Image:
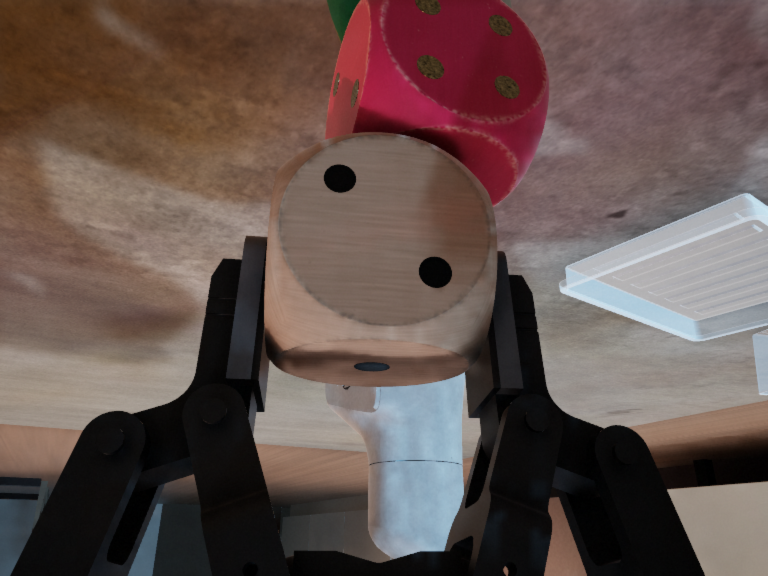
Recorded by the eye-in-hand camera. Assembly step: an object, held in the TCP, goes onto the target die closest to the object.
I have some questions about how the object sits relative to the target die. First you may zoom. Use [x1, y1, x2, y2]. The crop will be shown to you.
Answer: [130, 0, 600, 470]
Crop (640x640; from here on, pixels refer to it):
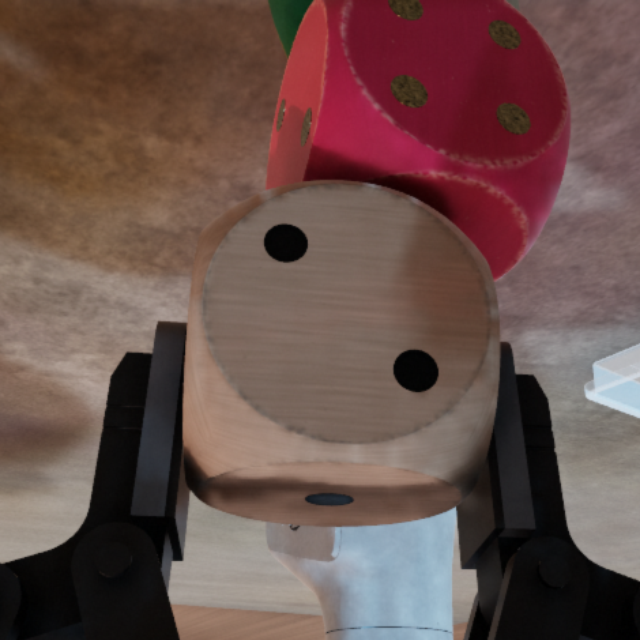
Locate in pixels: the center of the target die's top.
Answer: (409, 248)
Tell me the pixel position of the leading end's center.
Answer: (334, 250)
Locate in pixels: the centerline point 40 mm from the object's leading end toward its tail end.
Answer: (330, 445)
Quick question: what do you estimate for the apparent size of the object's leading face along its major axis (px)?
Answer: 249 px
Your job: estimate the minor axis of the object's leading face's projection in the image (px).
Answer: 134 px
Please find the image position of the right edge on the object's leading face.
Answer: (459, 250)
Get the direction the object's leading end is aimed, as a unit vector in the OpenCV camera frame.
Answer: [0.01, -0.93, 0.37]
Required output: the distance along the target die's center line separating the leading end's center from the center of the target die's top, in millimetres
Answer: 1 mm
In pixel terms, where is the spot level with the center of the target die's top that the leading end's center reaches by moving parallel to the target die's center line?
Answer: (335, 245)
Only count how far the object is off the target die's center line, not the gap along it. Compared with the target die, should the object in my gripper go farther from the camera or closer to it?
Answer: It should go farther from the camera.
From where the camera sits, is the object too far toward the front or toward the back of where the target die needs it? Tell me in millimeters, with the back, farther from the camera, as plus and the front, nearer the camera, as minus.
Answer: -1 mm
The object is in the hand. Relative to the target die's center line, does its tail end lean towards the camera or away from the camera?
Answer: Away
